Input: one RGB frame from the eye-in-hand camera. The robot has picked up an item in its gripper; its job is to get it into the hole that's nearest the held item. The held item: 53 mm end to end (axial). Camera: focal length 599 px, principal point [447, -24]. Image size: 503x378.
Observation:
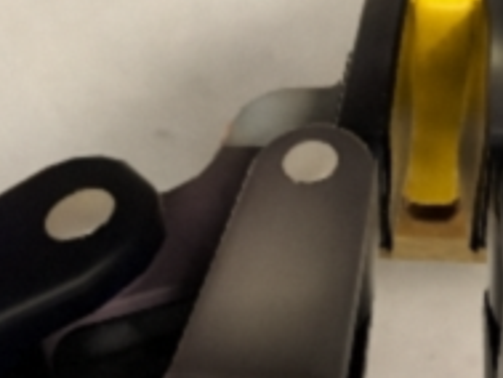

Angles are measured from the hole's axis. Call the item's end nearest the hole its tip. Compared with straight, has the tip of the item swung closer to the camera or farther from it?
closer

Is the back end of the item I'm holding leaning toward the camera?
No.

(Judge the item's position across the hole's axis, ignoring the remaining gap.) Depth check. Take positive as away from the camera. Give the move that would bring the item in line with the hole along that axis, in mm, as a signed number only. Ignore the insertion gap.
+9.9
